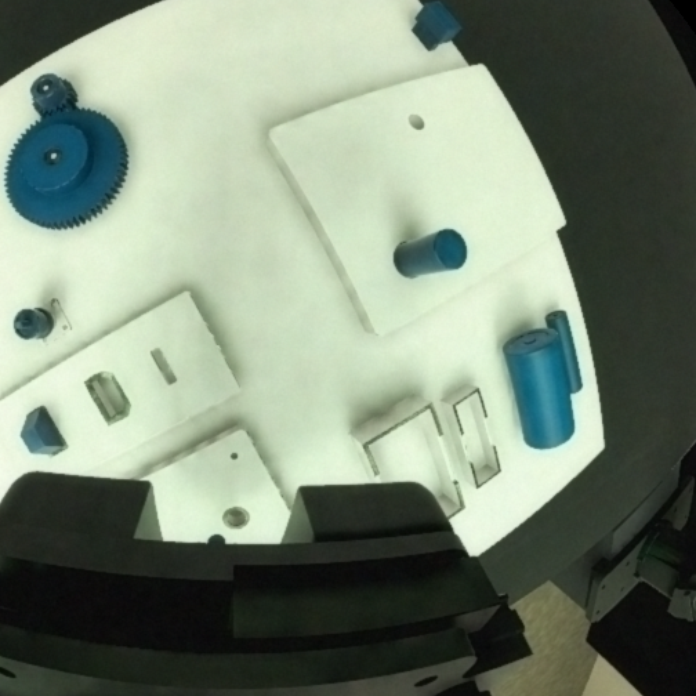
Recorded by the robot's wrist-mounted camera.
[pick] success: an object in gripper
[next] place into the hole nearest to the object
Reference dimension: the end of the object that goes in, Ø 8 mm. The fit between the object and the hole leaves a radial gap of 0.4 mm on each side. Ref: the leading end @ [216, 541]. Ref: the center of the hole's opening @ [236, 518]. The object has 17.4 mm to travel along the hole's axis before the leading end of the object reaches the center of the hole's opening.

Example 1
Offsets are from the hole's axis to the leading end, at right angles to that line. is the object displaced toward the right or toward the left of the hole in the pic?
toward the left
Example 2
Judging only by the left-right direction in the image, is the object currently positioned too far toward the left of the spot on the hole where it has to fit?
Yes
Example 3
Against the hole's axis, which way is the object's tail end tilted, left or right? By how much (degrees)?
Hard to tell from this view: somewhere between 10° left and 31° right. A closer look or another angle would help.
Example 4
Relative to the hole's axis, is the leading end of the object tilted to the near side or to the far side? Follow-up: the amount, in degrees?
Unclear from this view: somewhere between 24° to the near side and 18° to the far side. A closer look or another angle would help.
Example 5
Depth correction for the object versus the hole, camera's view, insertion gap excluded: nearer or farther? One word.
nearer
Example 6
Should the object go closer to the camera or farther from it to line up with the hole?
Closer
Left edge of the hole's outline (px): [227, 518]
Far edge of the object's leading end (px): [217, 549]
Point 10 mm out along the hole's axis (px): [237, 528]
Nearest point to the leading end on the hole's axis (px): [238, 536]
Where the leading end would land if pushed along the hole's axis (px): [216, 523]
